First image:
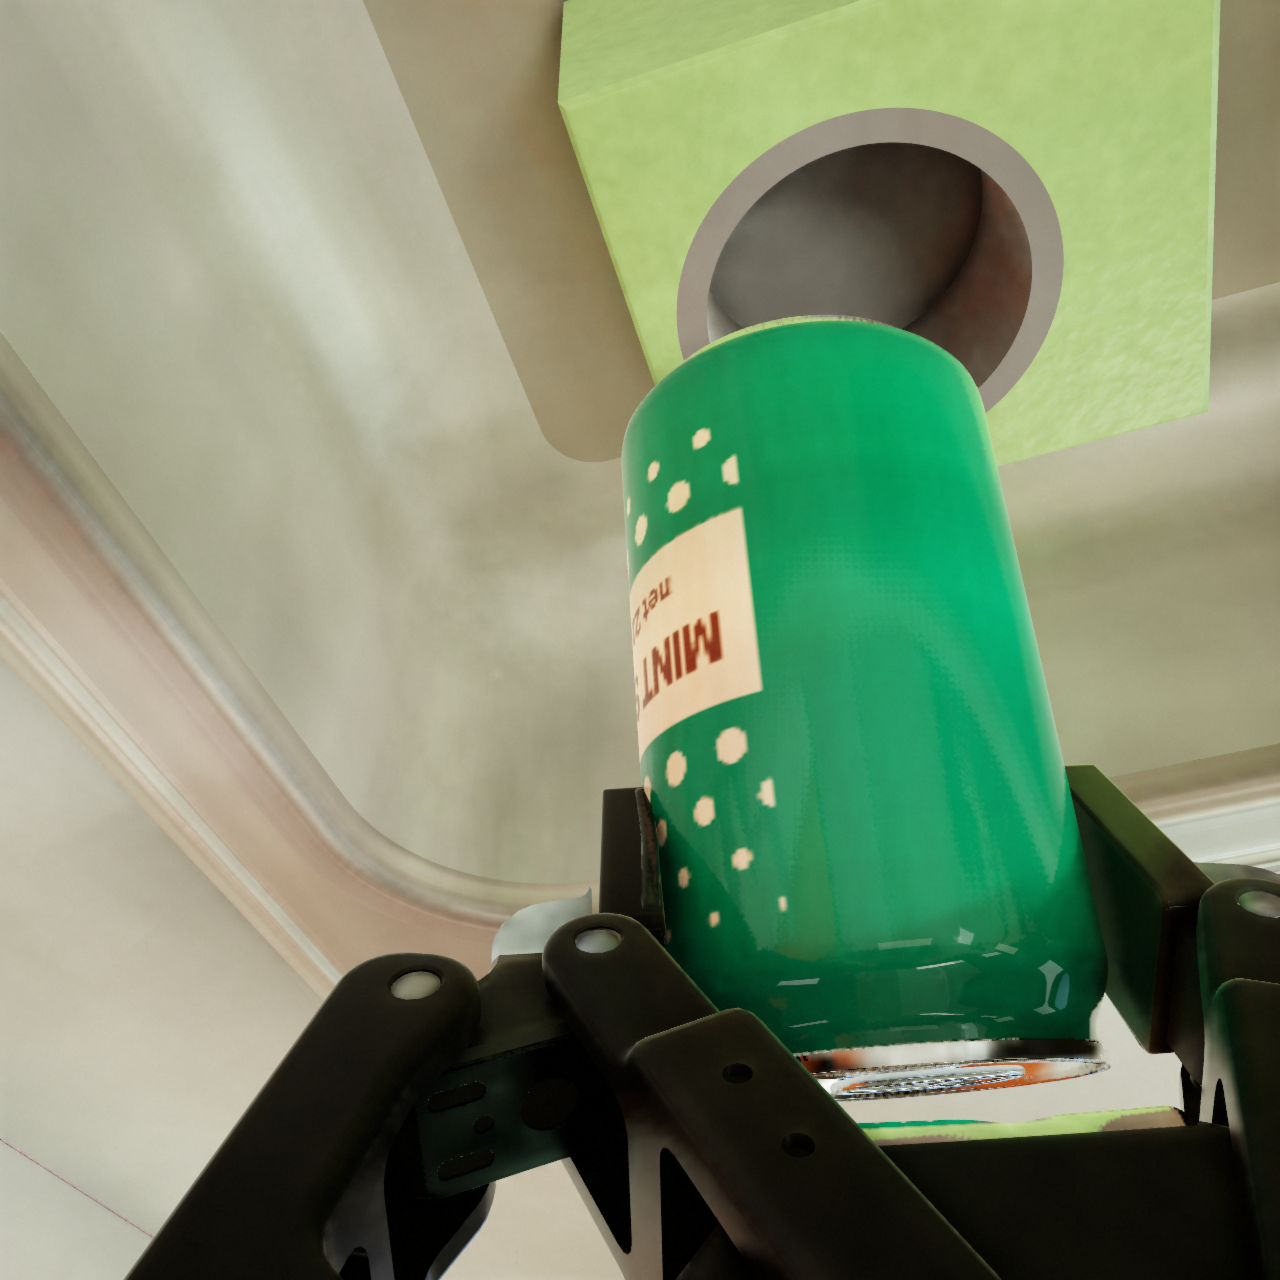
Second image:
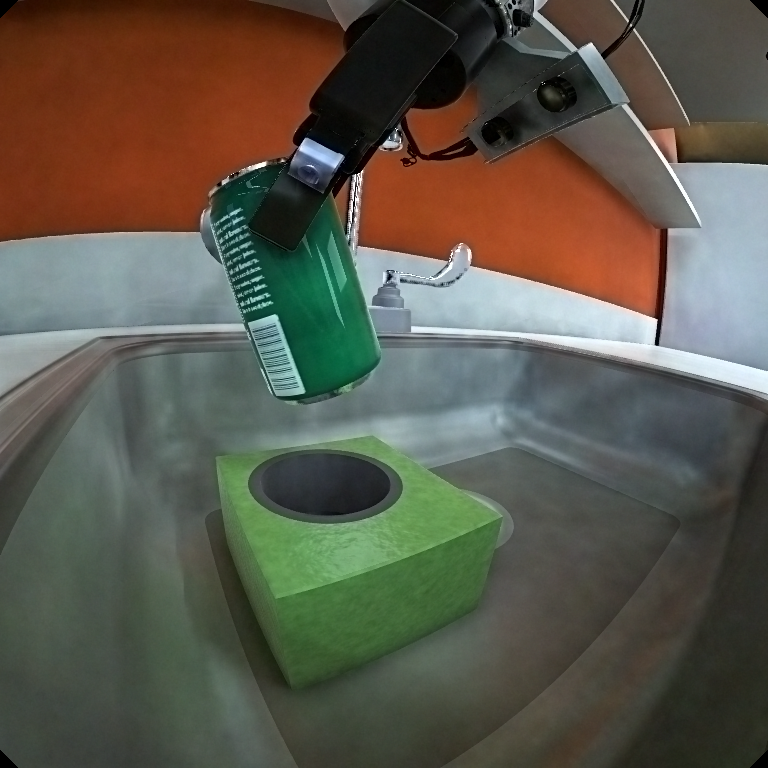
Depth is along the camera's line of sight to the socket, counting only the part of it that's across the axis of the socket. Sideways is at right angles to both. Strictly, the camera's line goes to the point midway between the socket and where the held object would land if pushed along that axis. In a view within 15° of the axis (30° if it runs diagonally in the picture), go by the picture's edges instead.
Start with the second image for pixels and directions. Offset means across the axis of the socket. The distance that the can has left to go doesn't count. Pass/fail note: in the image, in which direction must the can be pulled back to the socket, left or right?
Left

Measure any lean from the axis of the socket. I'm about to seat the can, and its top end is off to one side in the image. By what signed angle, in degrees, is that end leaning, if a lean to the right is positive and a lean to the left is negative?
-21.3°

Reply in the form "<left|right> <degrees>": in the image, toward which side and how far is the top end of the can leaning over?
left 21.3

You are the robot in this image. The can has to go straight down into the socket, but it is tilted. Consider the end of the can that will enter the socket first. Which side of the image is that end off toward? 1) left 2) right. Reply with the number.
2

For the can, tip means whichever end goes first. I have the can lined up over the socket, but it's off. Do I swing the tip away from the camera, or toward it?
Toward the camera.

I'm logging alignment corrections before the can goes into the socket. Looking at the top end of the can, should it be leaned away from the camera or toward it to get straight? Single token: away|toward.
away

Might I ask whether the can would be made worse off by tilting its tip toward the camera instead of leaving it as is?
No

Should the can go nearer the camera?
Yes

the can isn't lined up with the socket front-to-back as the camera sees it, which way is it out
back, away from the camera

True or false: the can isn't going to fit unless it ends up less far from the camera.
True
